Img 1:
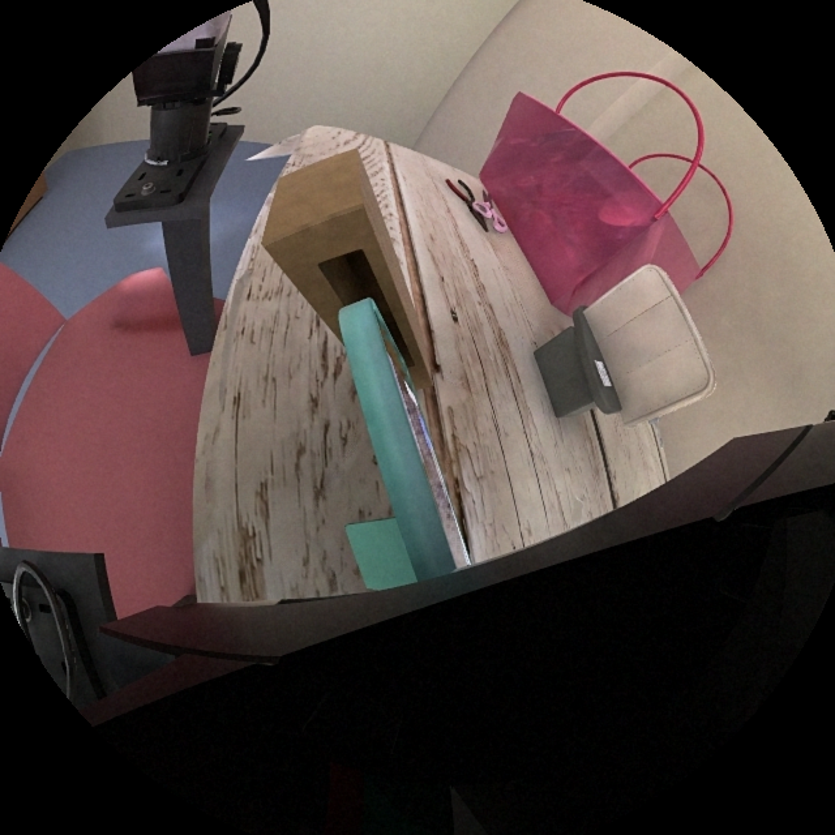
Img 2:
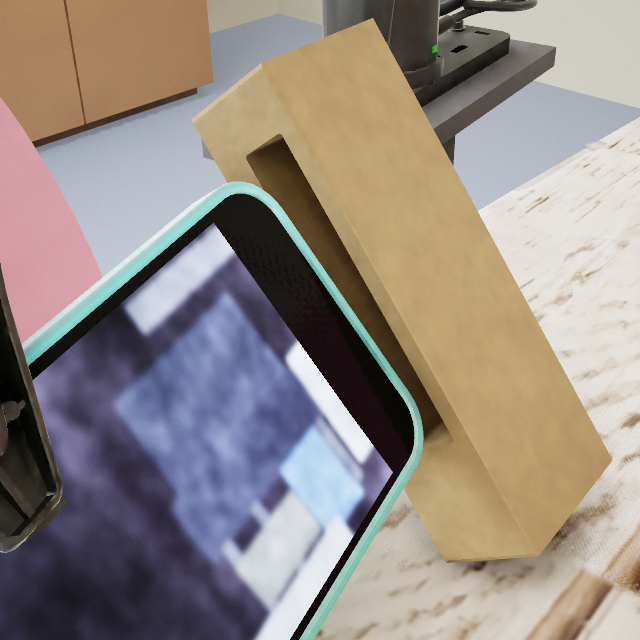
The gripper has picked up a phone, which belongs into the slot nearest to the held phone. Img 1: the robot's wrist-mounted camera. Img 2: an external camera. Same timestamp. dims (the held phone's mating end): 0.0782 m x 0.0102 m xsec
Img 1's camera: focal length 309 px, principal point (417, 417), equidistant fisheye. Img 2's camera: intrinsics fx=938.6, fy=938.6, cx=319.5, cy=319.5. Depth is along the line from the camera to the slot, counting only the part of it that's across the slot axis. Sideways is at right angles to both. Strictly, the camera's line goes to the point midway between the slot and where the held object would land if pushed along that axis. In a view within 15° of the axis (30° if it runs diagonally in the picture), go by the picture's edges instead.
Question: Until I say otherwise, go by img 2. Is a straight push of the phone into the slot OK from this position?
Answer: Not yet. Tilt the phone's rear end 10° up in the image and 5° farther from the camera, pivoting on its leading end. Then guide it straight in.
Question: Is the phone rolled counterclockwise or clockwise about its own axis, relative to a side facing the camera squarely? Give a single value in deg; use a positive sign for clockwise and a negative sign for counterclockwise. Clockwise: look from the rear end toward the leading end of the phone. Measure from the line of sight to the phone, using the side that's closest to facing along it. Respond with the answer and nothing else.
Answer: 20
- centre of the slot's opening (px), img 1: (378, 326)
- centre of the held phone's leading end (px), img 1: (379, 338)
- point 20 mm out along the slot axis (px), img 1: (384, 370)
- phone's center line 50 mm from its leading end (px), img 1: (417, 461)
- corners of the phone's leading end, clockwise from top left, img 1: (338, 305), (370, 293), (404, 359), (384, 366)
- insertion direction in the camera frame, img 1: [-0.17, -0.94, 0.30]
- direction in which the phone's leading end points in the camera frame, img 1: [-0.30, -0.94, 0.16]
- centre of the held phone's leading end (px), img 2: (333, 308)
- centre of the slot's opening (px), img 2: (349, 298)
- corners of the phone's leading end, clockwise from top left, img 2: (240, 204), (269, 187), (423, 409), (391, 418)
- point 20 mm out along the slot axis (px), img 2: (295, 337)
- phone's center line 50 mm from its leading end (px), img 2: (219, 444)
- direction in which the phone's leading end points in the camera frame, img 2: [0.46, -0.54, 0.70]
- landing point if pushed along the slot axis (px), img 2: (348, 298)
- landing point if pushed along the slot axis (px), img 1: (377, 326)
